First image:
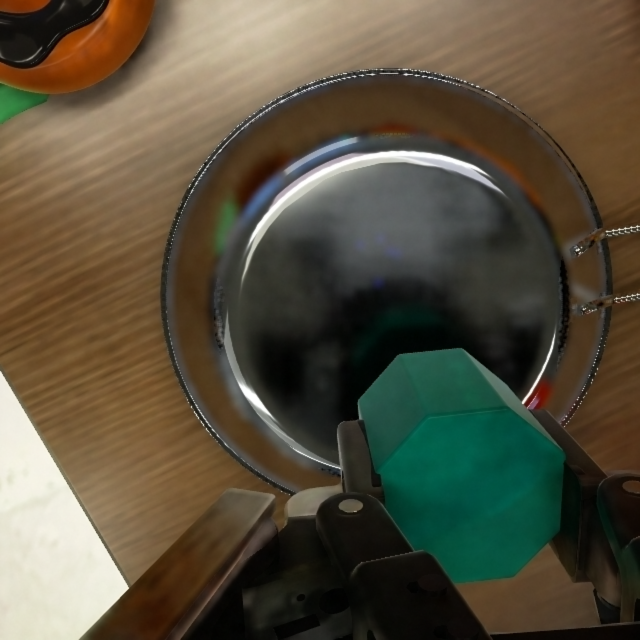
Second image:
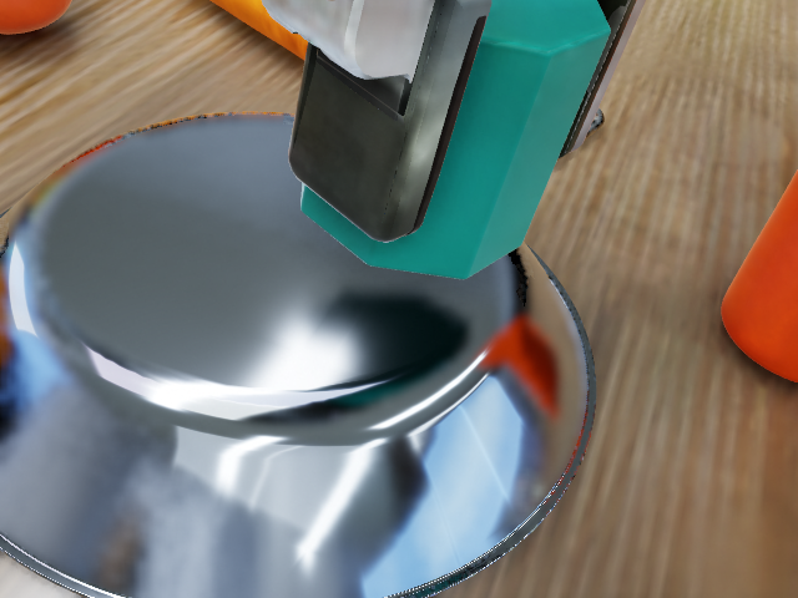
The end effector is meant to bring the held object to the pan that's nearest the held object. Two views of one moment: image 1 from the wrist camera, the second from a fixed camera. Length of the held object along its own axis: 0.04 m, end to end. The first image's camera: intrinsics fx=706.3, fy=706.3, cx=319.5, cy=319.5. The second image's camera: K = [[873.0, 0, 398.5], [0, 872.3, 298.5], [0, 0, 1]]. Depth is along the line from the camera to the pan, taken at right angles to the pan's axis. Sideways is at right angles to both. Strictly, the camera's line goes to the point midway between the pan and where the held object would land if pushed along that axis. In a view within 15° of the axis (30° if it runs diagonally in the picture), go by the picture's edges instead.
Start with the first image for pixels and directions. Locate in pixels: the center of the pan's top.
(388, 321)

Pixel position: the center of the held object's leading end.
(433, 421)

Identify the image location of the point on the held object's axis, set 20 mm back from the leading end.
(450, 456)

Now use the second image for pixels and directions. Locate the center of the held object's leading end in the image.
(410, 202)

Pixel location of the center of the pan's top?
(278, 234)

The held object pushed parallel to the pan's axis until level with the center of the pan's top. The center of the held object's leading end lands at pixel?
(396, 279)

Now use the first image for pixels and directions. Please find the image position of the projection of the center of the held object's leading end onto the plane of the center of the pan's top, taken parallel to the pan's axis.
(425, 400)

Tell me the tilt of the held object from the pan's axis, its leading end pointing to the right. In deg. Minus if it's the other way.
-1

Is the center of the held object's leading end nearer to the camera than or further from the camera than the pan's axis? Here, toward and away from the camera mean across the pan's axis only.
further

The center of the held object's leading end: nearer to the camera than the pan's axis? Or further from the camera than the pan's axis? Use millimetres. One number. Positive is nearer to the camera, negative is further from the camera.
-24.4

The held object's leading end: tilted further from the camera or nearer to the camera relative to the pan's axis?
nearer

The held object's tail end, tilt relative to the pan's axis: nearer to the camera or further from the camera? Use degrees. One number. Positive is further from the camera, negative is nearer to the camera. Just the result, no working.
5

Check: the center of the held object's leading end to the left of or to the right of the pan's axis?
right

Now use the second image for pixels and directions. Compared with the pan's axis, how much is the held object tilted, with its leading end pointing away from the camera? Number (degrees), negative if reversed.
1
